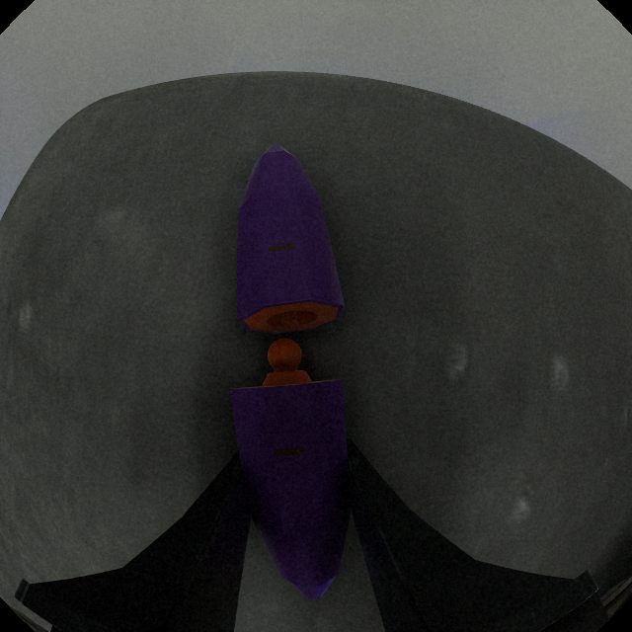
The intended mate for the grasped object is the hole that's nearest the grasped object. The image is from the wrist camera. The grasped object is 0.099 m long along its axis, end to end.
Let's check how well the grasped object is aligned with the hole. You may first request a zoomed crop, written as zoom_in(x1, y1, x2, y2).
zoom_in(170, 270, 350, 450)
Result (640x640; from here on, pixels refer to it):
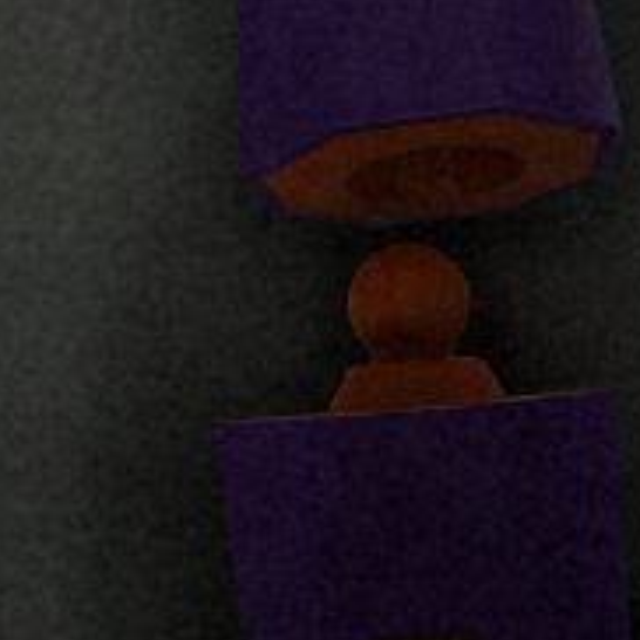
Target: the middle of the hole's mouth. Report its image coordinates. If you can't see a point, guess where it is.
(435, 175)
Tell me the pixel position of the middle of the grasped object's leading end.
(403, 244)
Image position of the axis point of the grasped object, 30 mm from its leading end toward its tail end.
(435, 569)
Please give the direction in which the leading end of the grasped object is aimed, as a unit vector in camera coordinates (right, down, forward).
[-0.10, -0.97, 0.21]
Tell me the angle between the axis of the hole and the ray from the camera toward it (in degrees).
74 degrees
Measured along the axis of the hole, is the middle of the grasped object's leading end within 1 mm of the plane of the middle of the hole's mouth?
No
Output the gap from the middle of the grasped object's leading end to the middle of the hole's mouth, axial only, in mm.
6.2 mm
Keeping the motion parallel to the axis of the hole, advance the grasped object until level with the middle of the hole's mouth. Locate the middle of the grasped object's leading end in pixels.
(396, 179)
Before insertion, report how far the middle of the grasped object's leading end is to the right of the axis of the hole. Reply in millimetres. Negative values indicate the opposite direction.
-3.6
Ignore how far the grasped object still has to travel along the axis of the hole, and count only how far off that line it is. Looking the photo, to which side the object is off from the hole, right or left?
Left
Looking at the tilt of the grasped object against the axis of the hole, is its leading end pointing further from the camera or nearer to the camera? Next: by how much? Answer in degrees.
Nearer, 4 degrees
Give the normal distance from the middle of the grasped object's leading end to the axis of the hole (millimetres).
3.6 mm
